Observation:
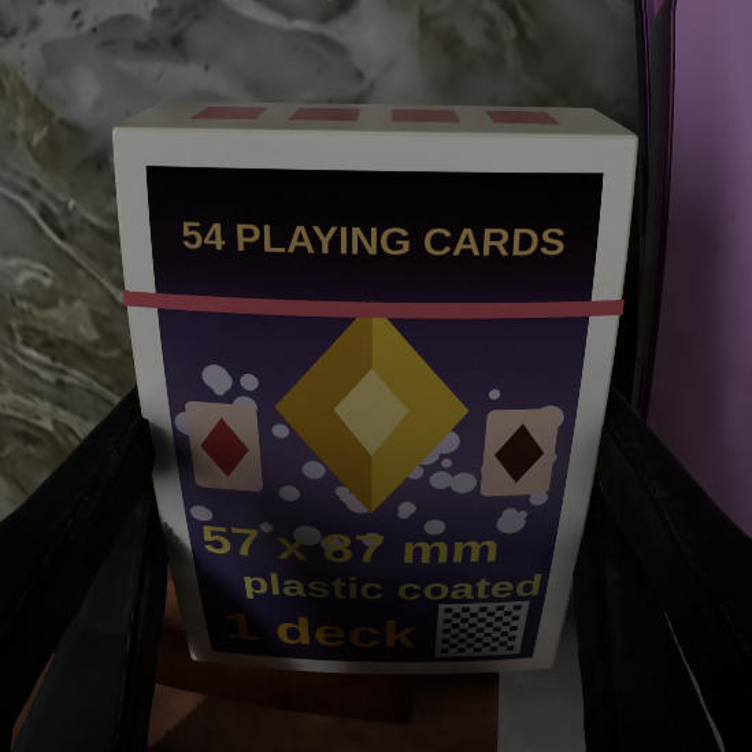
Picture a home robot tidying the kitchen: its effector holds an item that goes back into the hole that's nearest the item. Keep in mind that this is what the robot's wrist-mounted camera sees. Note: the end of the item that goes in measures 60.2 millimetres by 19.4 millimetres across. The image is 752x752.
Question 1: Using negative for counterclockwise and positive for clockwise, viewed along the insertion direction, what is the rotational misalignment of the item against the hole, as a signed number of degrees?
-6°
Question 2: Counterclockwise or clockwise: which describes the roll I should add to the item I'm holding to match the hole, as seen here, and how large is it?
Clockwise, 6°.
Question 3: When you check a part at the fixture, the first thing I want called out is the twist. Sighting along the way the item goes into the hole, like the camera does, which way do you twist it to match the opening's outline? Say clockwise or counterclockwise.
clockwise
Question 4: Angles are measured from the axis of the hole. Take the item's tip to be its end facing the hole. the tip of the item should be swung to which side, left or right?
right
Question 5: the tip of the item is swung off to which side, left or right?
left
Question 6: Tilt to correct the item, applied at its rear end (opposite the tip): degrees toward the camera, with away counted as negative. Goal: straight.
5°
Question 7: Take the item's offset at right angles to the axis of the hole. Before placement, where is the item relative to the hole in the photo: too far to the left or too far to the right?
It's too far to the right.
